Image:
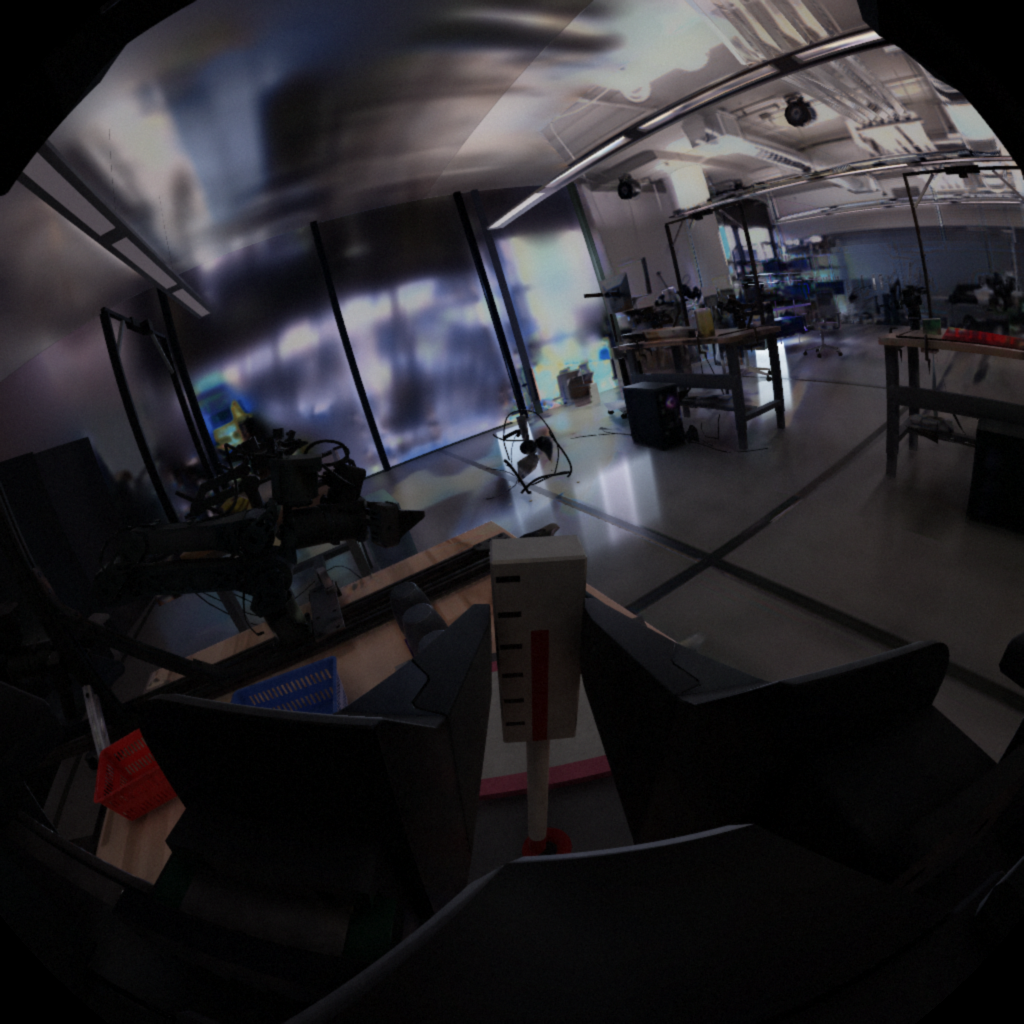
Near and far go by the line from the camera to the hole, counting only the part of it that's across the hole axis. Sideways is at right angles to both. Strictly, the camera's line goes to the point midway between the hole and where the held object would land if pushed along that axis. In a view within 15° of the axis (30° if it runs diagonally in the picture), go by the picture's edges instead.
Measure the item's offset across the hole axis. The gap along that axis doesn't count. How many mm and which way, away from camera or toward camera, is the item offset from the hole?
2 mm toward the camera.

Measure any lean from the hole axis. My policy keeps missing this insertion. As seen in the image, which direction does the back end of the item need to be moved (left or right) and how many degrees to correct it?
Left, 12 degrees

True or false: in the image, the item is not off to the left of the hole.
False

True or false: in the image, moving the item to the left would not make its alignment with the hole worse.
False

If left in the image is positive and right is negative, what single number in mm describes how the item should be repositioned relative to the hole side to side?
-4 mm
